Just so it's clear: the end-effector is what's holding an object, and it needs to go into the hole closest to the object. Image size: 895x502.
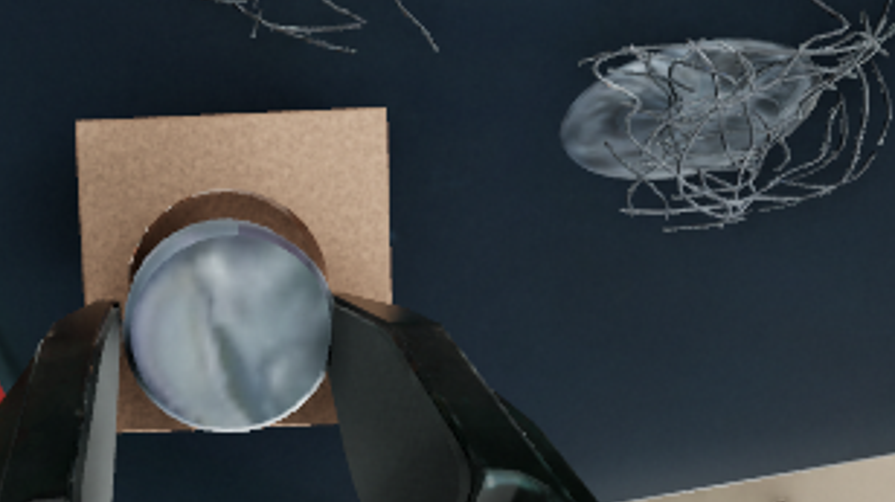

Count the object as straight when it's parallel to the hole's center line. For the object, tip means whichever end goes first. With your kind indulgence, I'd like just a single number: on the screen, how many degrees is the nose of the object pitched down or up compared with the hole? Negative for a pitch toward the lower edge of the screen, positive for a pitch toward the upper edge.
+7°
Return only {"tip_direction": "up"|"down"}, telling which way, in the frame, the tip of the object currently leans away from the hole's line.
{"tip_direction": "up"}
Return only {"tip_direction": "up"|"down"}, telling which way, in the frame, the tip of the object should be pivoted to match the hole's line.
{"tip_direction": "down"}
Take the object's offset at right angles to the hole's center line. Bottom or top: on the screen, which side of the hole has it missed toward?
bottom
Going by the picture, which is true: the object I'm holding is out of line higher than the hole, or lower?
lower
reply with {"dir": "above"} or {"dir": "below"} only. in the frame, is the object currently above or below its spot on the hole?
{"dir": "below"}
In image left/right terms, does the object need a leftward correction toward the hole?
No
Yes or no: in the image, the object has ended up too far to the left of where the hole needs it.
Yes
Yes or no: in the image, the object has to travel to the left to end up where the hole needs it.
No
